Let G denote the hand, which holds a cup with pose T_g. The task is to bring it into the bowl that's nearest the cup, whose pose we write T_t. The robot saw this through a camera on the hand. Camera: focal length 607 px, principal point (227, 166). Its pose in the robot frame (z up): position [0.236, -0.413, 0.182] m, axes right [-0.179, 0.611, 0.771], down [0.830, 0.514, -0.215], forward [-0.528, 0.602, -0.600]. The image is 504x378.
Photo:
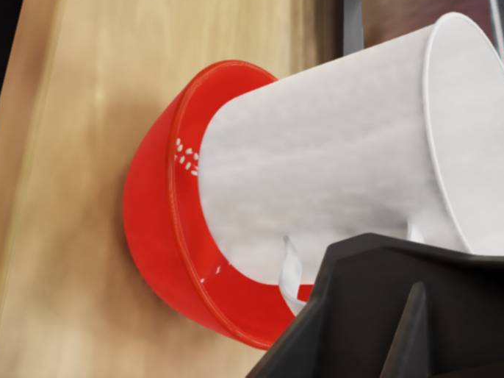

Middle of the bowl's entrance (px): (268, 201)
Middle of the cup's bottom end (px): (260, 189)
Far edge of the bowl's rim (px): (331, 185)
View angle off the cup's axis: 51°
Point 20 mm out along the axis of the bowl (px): (312, 191)
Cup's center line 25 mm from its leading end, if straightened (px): (320, 174)
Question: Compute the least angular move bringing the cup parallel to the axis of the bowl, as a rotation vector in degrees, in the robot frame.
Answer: [-2, -4, 0]
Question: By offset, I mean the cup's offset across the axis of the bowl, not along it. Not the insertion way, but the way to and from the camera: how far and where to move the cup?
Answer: 15.2 mm farther from the camera
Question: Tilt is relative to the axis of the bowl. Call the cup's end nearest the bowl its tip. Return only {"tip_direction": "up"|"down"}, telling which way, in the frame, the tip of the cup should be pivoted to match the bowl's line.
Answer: {"tip_direction": "down"}
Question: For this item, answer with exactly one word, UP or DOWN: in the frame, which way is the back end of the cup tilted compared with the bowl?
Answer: DOWN
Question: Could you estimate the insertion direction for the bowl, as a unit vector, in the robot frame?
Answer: [0.00, 0.00, -1.00]
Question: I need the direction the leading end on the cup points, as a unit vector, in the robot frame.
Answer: [-0.07, 0.04, -1.00]
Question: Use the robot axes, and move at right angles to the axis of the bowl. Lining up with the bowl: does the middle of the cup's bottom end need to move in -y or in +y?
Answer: +y
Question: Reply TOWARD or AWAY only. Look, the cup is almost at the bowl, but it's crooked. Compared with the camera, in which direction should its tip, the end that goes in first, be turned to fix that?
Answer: TOWARD
